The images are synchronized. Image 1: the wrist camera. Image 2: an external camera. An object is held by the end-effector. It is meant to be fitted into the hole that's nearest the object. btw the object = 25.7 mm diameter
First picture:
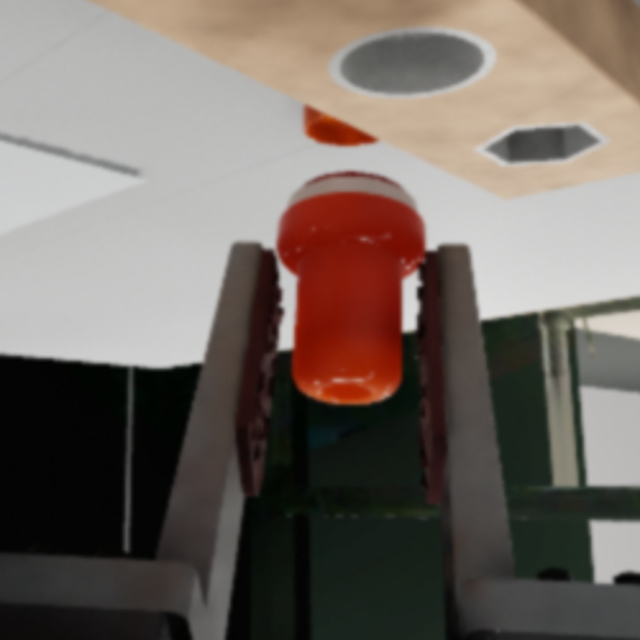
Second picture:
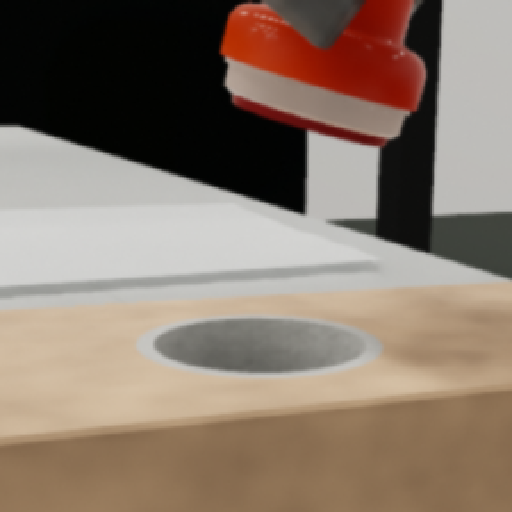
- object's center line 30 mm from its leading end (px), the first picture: [347, 361]
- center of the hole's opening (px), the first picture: [411, 65]
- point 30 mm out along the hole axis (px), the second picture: [263, 99]
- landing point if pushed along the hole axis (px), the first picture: [348, 61]
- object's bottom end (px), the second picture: [309, 124]
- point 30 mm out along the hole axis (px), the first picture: [418, 222]
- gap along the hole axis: 27 mm
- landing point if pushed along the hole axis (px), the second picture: [305, 324]
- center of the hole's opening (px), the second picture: [261, 343]
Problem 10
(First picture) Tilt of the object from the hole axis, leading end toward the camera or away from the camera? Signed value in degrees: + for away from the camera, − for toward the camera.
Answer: 13
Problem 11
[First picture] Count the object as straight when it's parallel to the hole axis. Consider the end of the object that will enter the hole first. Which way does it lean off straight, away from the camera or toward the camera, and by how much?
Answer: Away from the camera, 13°
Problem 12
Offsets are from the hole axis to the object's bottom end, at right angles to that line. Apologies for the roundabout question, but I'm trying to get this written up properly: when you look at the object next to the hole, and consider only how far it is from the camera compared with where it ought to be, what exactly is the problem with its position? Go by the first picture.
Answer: It's too close to the camera
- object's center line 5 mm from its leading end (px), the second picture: [319, 86]
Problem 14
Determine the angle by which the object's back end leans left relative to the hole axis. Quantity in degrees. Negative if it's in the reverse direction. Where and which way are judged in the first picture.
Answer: 2
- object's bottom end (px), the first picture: [352, 201]
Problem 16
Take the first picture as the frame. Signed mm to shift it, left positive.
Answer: -11 mm
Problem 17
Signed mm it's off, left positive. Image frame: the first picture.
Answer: 11 mm
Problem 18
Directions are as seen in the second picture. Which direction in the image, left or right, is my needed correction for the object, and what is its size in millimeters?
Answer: Left, 6 mm
